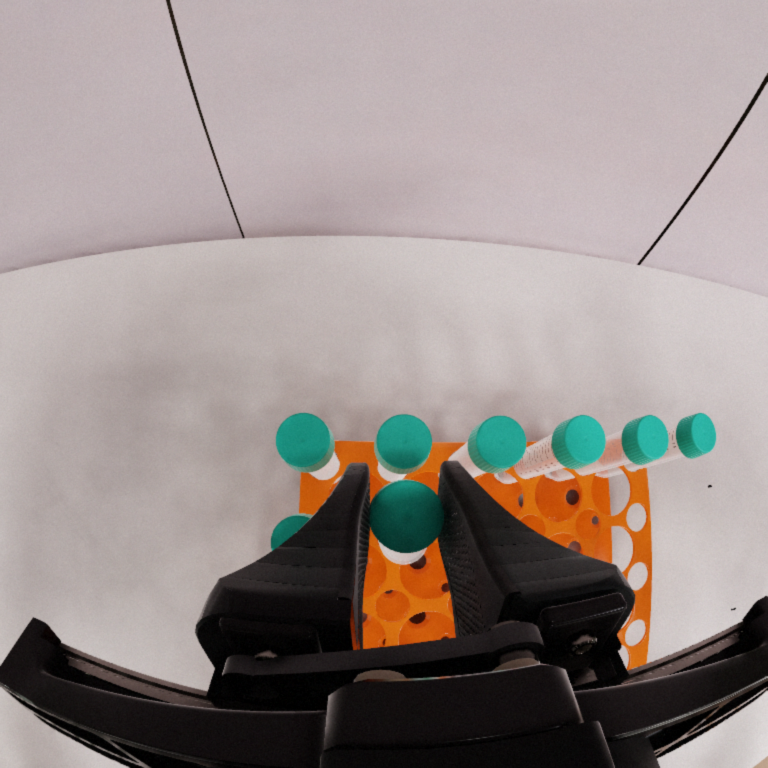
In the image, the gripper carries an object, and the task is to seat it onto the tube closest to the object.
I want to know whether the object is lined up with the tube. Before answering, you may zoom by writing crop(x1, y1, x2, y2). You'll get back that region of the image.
crop(330, 450, 480, 600)
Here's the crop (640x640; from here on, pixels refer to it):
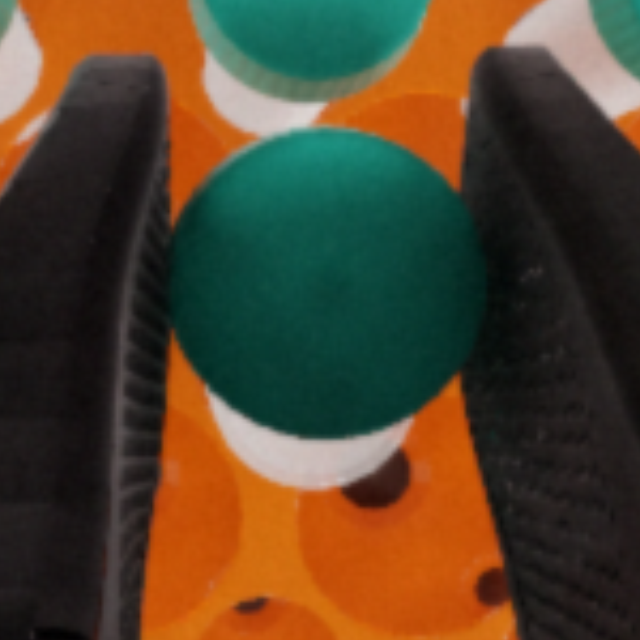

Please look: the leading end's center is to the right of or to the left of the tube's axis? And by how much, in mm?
left, 1.3 mm

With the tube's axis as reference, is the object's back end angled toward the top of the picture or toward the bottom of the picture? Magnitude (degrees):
down, 2°

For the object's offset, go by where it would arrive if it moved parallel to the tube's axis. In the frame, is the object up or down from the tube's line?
It's up from the line in the frame.

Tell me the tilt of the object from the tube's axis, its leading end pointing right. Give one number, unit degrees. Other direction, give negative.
+2
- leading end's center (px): (320, 279)
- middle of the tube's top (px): (315, 388)
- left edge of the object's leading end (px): (163, 279)
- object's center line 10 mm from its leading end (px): (328, 284)
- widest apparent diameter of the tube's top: 206 px
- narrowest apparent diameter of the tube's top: 198 px
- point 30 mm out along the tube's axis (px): (355, 415)
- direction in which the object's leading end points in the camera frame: [0.00, 0.30, 0.95]
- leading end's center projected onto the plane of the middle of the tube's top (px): (298, 281)
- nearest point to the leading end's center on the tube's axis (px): (340, 405)
